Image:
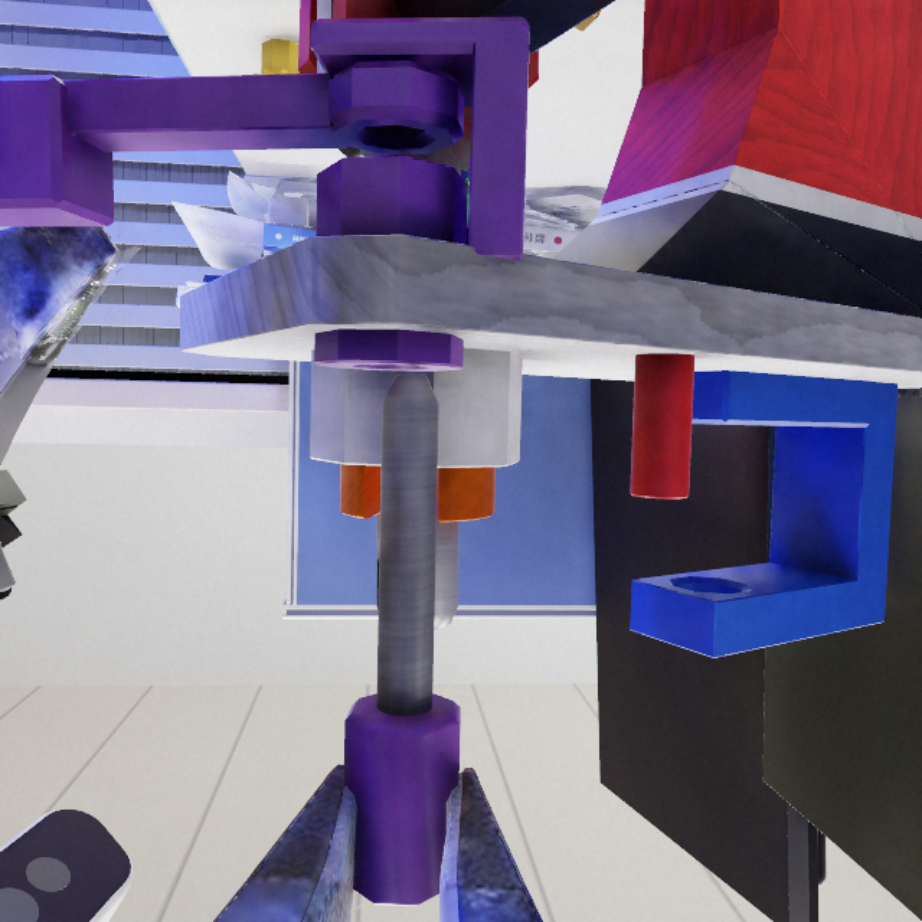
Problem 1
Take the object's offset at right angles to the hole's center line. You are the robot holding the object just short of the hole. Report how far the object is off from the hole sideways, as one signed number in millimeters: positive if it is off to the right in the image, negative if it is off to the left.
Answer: +2.7 mm
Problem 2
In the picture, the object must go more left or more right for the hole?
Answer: More left
